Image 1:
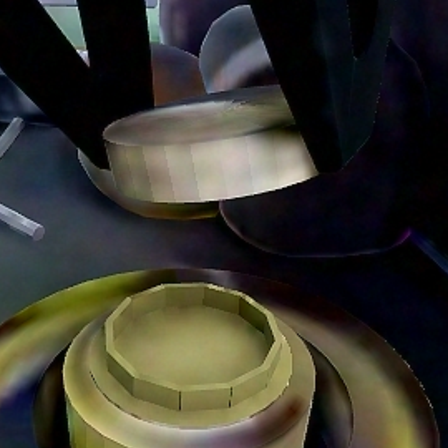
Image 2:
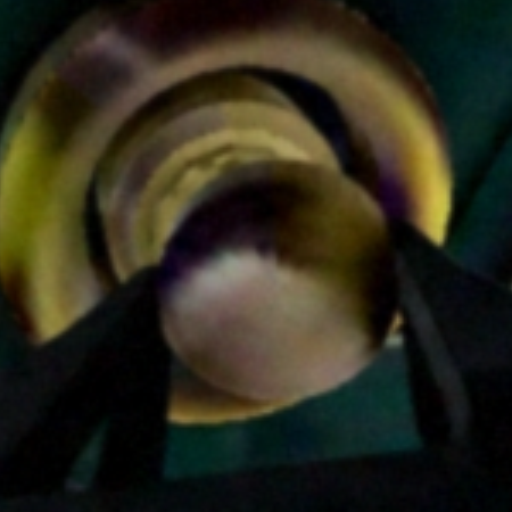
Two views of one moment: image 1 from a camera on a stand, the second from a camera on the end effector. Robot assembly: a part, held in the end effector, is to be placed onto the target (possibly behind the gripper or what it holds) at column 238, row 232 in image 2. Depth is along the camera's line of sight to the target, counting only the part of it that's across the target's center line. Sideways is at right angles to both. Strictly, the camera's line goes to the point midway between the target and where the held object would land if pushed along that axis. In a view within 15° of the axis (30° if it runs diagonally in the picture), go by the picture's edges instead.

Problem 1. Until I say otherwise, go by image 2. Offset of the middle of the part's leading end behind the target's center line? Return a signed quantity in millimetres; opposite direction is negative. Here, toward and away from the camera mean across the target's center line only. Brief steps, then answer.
Image 2: leading end at (280, 268), target at (238, 232)
Image 1: leading end at (231, 161), target at (193, 330)
Let g be the gap along the axis, d the offset away from image 2's camera, and s the offset to the right in image 2
s ≈ 3.6 mm
In image 2 it looks 8.7 mm out along the axis: 0.43 g + 0.9 d - 0.02 s = 8.7
In image 1 it looks 29.2 mm out along the axis: 0.79 g - 0.59 d - 0.14 s = 29.2
Solving: g = 33.1 mm, d = -6.1 mm
=> -6.1
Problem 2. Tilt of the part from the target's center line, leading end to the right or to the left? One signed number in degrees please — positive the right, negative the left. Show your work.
Leading end at (280, 268)
10 mm back along its center line: (279, 297)
If it were straight, that would be at (295, 293)
The difference has a component of 16.0 px to the left
At about 6.32 px/mm, that's 16.0 / 6.32 = 2.5 mm
Its rear end leans asin(2.5 / 10) = 14° that way, so its leading end points to the right
=> 14
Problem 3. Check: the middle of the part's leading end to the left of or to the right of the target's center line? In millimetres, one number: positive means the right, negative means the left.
3.6
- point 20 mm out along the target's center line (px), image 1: (198, 240)
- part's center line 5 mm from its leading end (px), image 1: (226, 132)
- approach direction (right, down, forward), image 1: [-0.10, 0.81, 0.58]
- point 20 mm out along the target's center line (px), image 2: (260, 274)
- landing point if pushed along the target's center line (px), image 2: (241, 199)
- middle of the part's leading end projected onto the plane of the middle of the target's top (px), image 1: (219, 316)
